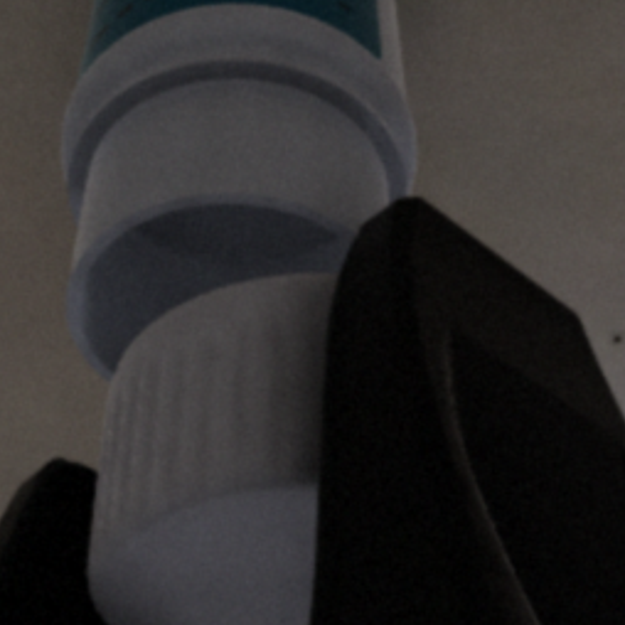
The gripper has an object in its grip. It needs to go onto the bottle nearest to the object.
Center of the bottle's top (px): (232, 317)
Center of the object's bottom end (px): (316, 406)
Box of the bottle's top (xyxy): [66, 193, 398, 422]
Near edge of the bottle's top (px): (230, 192)
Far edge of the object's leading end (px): (310, 514)
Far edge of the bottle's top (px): (234, 423)
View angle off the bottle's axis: 47°
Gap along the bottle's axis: 10.5 mm
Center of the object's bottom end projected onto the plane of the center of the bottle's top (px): (314, 316)
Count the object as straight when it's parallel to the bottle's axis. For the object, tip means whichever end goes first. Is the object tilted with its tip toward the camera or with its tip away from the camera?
It's tilted 4° with its tip toward the camera.
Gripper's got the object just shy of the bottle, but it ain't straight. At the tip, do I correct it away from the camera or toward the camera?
Away
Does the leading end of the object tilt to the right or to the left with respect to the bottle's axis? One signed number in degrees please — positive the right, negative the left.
0
